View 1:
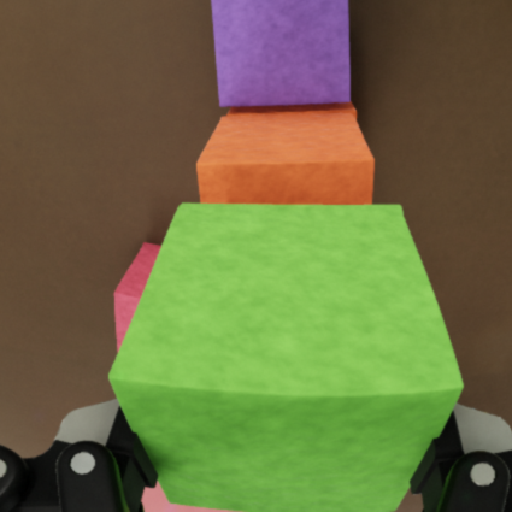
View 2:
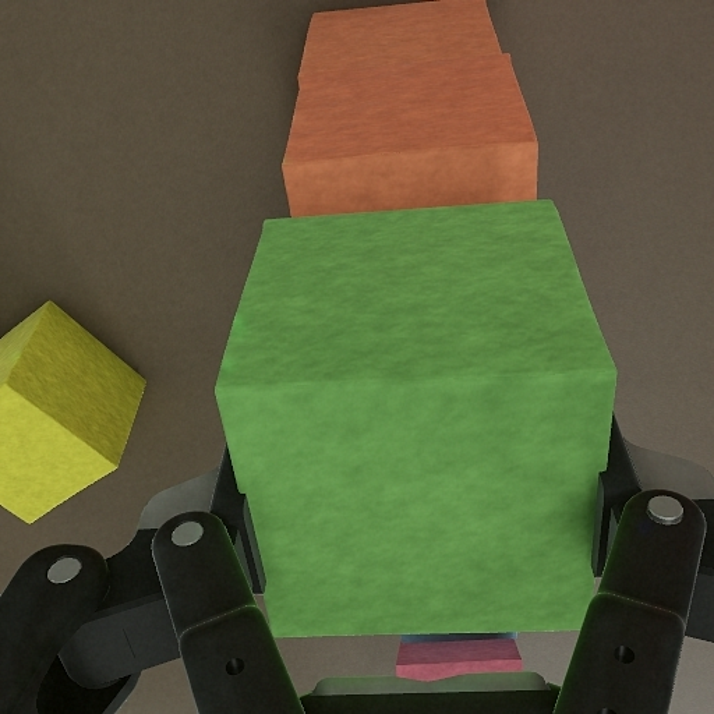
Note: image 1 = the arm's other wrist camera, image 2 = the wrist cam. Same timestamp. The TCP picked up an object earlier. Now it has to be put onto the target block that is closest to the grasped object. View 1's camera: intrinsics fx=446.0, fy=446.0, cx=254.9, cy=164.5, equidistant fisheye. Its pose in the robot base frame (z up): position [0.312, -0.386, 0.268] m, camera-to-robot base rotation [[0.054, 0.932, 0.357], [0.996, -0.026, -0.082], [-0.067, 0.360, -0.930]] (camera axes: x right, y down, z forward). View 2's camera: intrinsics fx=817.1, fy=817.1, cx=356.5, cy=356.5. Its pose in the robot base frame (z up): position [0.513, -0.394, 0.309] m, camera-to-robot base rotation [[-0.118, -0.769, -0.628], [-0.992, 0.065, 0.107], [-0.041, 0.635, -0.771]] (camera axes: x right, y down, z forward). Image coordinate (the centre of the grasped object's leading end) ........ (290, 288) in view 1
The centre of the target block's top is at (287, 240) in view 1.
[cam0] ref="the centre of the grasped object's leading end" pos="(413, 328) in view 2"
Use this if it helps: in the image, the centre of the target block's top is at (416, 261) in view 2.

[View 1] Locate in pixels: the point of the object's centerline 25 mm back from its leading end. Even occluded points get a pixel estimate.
(288, 348)
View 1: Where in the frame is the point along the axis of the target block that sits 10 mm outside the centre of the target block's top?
(287, 255)
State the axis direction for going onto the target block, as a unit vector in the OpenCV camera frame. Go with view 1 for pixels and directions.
[0.07, -0.36, 0.93]
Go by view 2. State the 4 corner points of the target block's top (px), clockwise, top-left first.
(278, 162), (539, 138), (534, 345), (317, 360)
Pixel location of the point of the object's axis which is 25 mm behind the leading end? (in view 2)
(416, 394)
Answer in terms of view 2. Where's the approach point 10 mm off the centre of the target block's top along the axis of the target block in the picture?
(417, 282)
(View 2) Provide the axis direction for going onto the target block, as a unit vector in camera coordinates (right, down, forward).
[0.04, -0.64, 0.77]
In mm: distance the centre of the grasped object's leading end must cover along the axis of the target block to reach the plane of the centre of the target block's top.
29 mm
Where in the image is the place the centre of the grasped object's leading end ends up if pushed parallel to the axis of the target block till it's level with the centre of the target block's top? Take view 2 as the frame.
(412, 261)
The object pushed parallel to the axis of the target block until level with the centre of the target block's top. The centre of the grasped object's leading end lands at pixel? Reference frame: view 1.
(290, 240)
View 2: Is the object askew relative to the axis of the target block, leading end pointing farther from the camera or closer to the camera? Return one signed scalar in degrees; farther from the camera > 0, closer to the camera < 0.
+4
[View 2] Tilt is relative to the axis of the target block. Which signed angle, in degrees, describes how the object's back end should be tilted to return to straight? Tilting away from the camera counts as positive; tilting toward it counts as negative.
+4°
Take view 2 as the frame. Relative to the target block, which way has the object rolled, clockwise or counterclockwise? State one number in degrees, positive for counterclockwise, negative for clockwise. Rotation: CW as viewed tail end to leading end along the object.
-1
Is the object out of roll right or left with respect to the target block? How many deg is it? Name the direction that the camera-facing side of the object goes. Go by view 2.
1 deg right
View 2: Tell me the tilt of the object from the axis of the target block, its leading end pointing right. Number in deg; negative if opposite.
-1
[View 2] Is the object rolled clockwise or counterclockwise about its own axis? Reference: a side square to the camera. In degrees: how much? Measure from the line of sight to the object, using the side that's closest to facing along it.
1 deg counterclockwise
